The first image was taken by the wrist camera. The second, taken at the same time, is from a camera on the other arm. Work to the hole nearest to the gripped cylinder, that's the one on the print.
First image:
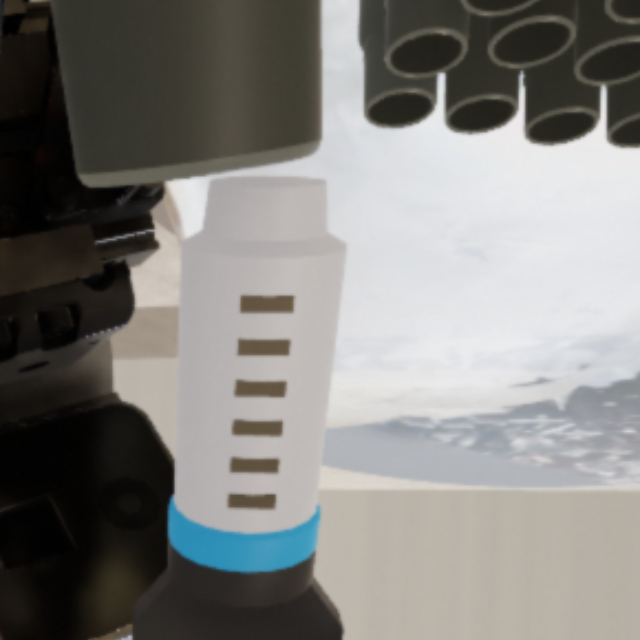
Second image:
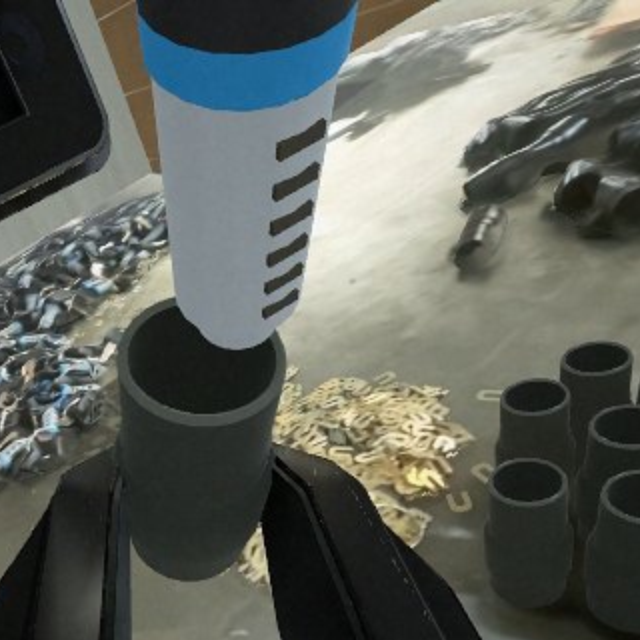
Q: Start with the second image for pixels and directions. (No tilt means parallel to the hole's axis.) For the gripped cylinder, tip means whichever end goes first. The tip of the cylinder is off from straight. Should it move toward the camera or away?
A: toward
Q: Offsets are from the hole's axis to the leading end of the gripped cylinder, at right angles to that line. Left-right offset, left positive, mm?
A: -4 mm
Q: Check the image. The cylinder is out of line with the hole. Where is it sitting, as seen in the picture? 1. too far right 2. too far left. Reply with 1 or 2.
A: 1
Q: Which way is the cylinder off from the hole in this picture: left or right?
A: right
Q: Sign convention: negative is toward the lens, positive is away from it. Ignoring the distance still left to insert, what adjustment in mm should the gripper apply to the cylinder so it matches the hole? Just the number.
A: -5
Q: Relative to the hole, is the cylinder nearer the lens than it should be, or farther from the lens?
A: Farther
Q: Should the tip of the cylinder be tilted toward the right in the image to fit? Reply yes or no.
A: no
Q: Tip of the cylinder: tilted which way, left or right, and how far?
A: 5° to the right
